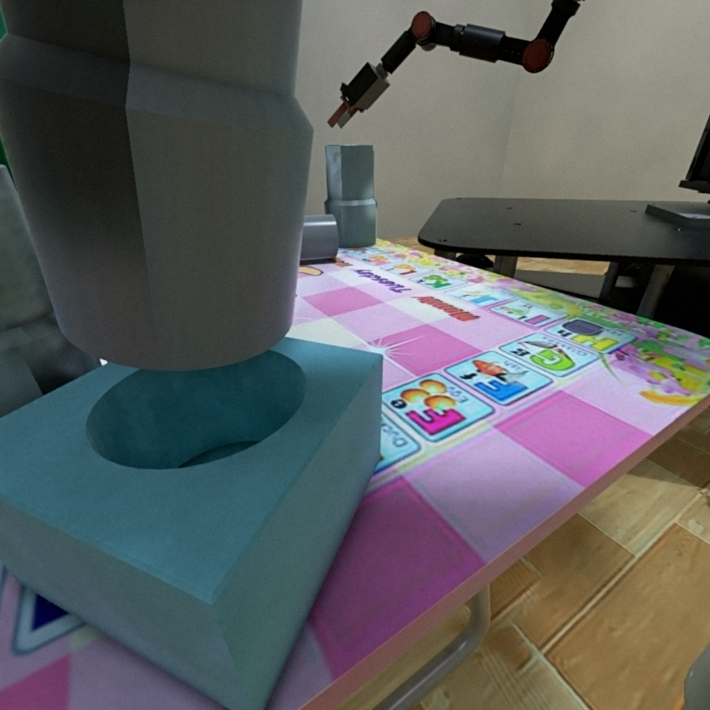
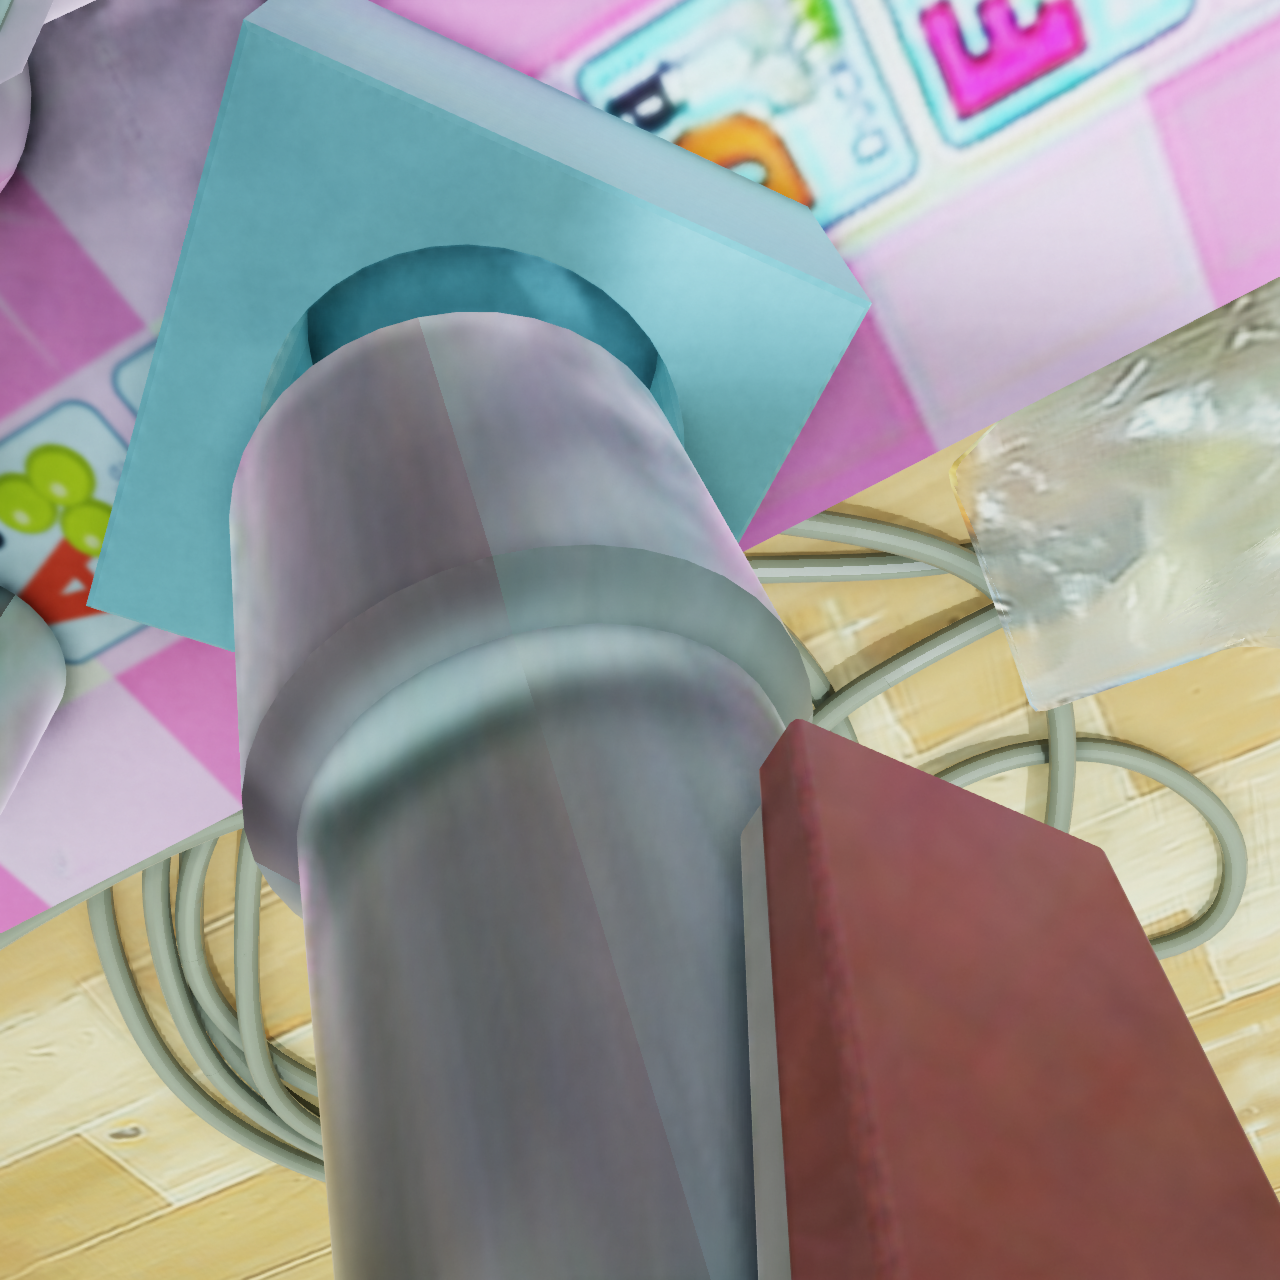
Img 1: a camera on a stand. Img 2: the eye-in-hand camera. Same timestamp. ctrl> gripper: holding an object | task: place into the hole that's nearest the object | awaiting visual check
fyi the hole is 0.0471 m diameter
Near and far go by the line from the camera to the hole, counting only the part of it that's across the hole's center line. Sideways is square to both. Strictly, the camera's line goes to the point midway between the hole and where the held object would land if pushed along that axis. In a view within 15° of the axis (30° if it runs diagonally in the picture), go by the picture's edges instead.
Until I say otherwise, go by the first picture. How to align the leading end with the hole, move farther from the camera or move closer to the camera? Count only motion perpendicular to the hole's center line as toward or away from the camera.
Closer
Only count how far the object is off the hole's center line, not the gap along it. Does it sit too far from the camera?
Yes.
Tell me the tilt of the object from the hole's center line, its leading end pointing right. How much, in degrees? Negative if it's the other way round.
-8
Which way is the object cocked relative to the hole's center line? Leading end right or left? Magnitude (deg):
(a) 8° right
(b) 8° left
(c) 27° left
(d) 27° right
b
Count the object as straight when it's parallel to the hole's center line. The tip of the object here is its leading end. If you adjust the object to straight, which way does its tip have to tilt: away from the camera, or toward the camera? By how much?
Toward the camera, 10 degrees
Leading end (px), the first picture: (188, 305)
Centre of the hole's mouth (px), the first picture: (205, 392)
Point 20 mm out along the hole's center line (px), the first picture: (184, 313)
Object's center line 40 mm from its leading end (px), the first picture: (171, 71)
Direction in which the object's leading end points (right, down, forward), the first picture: [-0.19, 0.81, 0.56]
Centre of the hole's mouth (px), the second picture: (475, 456)
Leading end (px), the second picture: (465, 523)
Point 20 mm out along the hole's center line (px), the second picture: (467, 542)
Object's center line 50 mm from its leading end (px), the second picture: (582, 920)
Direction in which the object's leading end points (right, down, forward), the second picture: [-0.26, -0.61, 0.74]
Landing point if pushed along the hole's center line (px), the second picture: (474, 436)
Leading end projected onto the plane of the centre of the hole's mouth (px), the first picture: (208, 386)
